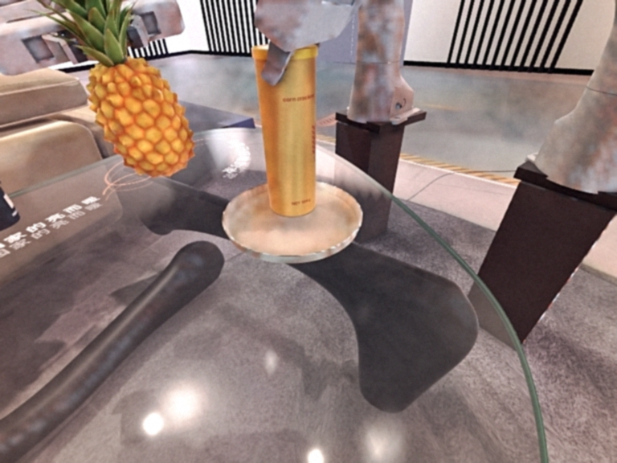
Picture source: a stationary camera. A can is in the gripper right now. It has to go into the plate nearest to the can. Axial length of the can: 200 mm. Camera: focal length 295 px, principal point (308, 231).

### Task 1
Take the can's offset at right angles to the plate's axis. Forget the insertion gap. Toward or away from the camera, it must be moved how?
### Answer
Toward the camera

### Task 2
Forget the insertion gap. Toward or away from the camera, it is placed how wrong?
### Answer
Too far away from the camera
